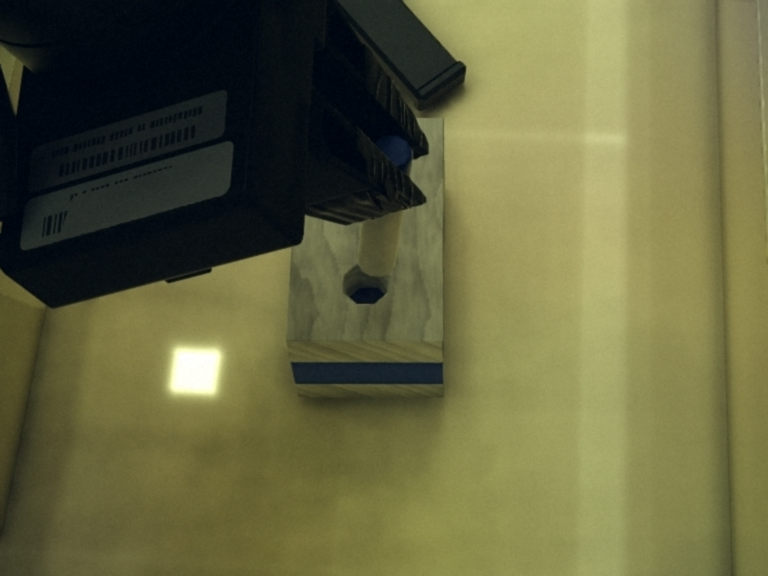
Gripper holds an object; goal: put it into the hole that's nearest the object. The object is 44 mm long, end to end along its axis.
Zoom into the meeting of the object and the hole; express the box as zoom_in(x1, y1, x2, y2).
zoom_in(300, 150, 450, 300)
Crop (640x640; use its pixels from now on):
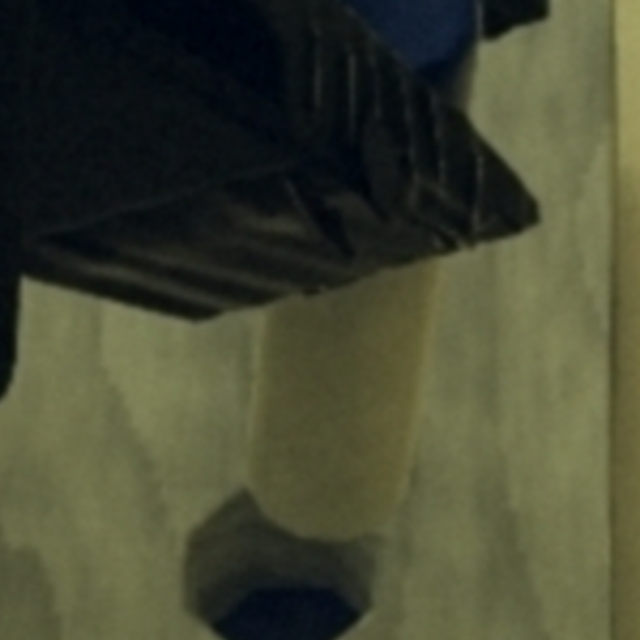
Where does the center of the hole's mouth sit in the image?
(281, 571)
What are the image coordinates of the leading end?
(326, 472)
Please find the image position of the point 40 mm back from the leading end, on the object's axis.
(385, 49)
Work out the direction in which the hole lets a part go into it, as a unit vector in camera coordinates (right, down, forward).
[0.04, 0.48, 0.88]
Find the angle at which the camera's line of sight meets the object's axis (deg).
31°
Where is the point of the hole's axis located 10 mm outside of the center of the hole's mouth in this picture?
(272, 481)
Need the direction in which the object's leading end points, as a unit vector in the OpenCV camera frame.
[-0.08, 0.50, 0.87]
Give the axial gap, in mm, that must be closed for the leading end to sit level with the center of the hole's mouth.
10.6 mm
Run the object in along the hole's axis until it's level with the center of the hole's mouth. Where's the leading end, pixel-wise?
(334, 568)
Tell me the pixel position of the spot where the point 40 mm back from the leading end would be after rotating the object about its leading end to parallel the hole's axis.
(291, 62)
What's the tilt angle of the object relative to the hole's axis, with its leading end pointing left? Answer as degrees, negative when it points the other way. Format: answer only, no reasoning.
+7
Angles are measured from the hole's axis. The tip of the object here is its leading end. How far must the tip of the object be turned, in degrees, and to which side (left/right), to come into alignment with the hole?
7 degrees, right
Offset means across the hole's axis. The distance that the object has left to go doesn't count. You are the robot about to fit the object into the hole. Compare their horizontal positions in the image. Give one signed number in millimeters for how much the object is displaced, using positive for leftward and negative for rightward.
-2.9 mm
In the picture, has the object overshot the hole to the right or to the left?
It has overshot to the right.
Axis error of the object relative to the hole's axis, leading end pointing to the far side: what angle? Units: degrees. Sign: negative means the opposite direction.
-1
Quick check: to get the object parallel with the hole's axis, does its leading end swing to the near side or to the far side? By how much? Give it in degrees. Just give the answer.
far side, 1°
